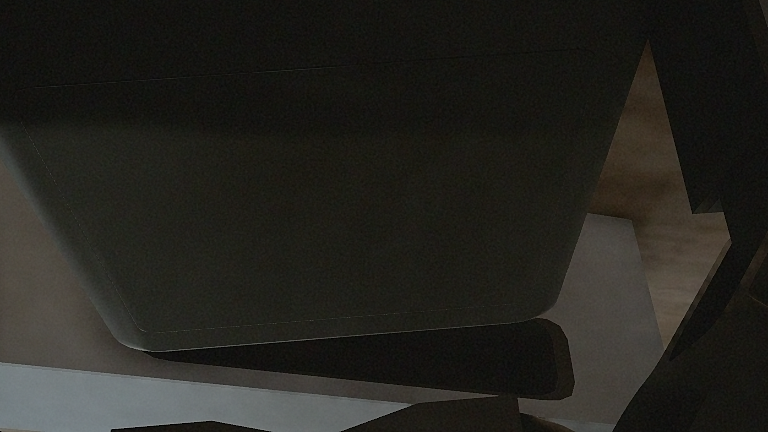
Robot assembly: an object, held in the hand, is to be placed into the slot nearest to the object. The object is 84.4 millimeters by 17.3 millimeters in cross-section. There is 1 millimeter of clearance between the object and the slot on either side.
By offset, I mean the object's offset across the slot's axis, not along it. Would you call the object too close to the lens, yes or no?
Yes

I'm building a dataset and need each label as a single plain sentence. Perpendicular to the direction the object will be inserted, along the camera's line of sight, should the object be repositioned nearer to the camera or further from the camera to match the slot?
It should be repositioned further from the camera.

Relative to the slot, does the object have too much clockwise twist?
No.

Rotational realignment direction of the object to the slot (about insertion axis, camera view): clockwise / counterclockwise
clockwise

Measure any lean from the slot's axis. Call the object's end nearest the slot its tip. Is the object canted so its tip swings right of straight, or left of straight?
Right

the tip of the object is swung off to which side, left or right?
right

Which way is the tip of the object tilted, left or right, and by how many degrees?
Right, 11 degrees

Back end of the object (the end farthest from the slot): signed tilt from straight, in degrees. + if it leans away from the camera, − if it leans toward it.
-10°

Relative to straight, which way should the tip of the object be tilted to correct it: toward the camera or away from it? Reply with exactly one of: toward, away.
toward

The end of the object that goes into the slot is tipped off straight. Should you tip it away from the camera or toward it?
toward

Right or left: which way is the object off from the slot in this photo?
It's off to the left.

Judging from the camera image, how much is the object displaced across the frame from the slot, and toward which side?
8 mm toward the left
